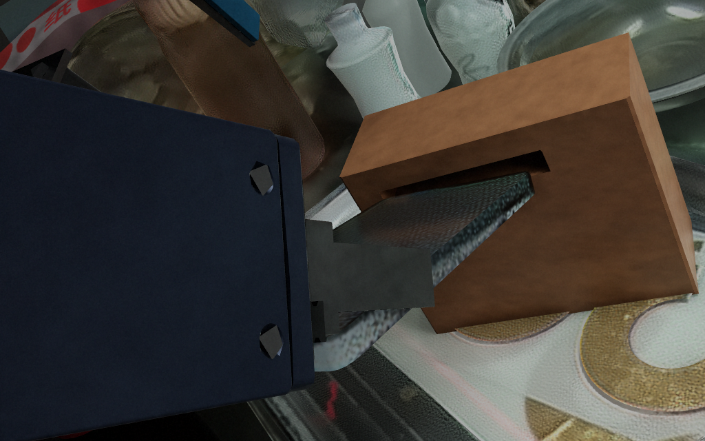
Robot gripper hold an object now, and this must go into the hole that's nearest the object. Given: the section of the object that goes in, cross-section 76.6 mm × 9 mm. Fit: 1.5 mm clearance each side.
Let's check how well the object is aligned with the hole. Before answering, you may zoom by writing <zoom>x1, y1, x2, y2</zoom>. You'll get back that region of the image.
<zoom>310, 91, 660, 441</zoom>
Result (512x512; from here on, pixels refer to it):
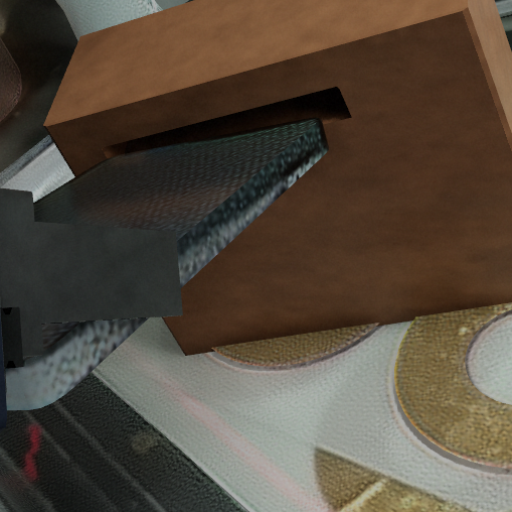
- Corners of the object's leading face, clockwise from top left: (115, 154), (320, 115), (329, 144), (123, 180)
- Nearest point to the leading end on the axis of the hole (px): (216, 151)
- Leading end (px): (216, 150)
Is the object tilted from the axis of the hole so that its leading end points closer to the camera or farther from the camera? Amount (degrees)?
16 degrees farther
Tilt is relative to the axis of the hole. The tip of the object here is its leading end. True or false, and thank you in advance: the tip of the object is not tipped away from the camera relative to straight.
False
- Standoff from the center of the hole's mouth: 8.9 mm
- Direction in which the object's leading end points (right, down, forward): [0.52, -0.32, 0.79]
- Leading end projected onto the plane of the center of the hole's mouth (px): (220, 132)
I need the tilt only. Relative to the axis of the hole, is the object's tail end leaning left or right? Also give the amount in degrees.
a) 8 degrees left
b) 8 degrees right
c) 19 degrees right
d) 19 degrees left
d
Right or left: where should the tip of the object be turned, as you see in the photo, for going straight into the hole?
left
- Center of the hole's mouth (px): (220, 133)
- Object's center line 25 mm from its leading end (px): (180, 175)
